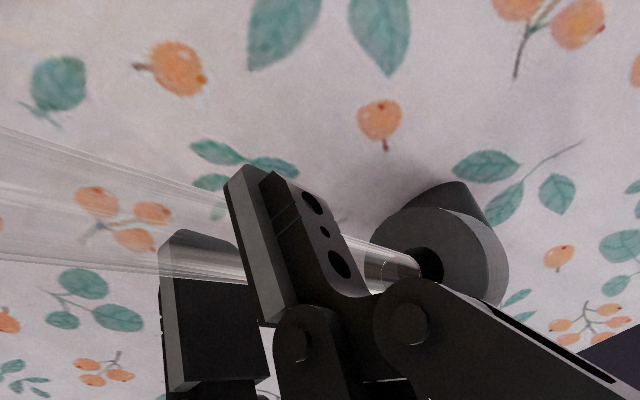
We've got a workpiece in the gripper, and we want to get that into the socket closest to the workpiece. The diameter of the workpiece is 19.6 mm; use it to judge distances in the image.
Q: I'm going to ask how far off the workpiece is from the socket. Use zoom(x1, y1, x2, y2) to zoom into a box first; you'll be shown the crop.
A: zoom(350, 210, 490, 350)
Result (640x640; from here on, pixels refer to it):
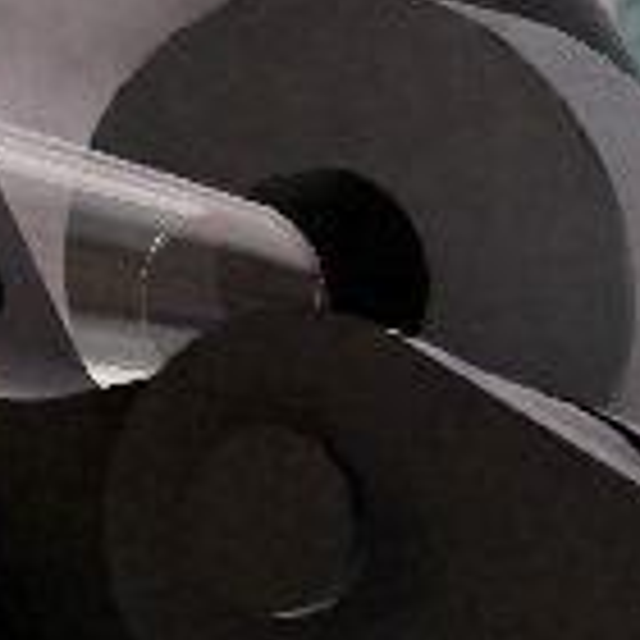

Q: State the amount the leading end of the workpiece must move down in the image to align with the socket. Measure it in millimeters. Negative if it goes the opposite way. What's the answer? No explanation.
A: -1.5

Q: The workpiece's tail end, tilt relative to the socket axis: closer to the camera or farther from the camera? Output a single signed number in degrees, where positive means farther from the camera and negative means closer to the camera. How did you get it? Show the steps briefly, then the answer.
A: Leading end at (228, 303)
30 mm back along its center line: (73, 270)
If it were straight, that would be at (65, 322)
The difference has a component of 12.4 px closer to the camera
At about 10.57 px/mm, that's 12.4 / 10.57 = 1.2 mm
Its tail end leans asin(1.2 / 30) = 2° that way, so its leading end points farther from the camera
=> -2

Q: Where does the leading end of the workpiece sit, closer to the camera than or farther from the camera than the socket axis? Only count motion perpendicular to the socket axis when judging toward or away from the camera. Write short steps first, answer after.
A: Leading end at (228, 303), socket at (318, 276)
Gap along the axis ≈ 8.5 mm
Pushed straight in, it lands at (267, 298)
Its miss has a component of 53.9 px farther from the camera
Scale that way ≈ 9.56 px/mm
Offset = 53.9 / 9.56 = 5.6 mm
=> farther

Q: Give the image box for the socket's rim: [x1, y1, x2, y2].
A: [216, 164, 427, 391]

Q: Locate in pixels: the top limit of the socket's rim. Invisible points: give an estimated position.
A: (300, 165)

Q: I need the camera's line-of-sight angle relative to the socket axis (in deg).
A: 23°

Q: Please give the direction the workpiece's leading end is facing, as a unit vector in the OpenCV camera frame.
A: [0.58, 0.24, 0.78]

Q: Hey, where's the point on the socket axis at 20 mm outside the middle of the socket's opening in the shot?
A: (226, 286)
